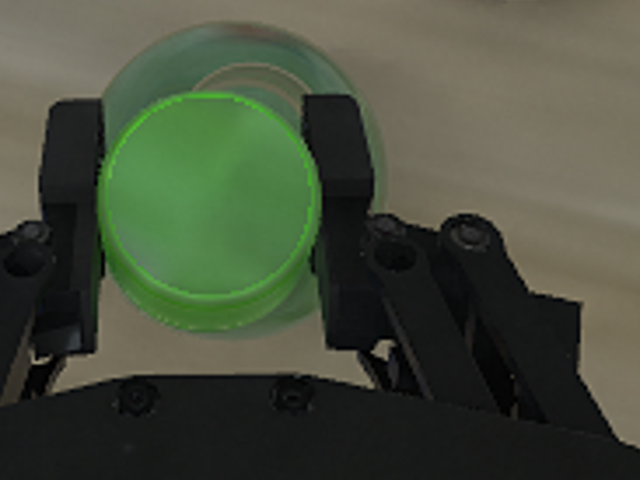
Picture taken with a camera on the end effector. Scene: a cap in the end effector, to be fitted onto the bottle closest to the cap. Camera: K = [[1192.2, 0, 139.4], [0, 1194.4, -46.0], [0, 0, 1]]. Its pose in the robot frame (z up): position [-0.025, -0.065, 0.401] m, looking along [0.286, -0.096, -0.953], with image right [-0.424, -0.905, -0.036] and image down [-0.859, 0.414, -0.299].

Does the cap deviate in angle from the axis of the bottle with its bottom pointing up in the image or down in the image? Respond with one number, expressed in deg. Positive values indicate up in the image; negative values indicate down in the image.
-9
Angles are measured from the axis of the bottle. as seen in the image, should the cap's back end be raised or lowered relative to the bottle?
it should be lowered.
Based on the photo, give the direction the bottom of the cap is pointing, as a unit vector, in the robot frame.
[-0.15, 0.05, -0.99]
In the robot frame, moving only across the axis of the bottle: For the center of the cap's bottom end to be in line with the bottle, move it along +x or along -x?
+x
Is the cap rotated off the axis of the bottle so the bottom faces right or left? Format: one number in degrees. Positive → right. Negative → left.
1
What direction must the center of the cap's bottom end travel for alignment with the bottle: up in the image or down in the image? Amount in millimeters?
Up, 15.1 mm
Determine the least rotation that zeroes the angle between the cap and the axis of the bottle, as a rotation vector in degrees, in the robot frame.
[-3, -9, 0]
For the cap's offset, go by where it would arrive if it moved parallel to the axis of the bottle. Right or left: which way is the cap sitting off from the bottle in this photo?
left
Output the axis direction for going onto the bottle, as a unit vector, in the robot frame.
[0.00, 0.00, -1.00]
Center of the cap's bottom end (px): (206, 224)
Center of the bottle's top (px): (251, 137)
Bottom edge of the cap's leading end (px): (207, 333)
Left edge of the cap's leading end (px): (101, 225)
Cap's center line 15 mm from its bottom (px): (205, 196)
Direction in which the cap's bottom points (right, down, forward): [0.05, 0.45, 0.89]
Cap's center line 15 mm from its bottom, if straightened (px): (207, 214)
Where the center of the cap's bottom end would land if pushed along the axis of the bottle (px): (204, 233)
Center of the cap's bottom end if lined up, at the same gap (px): (258, 119)
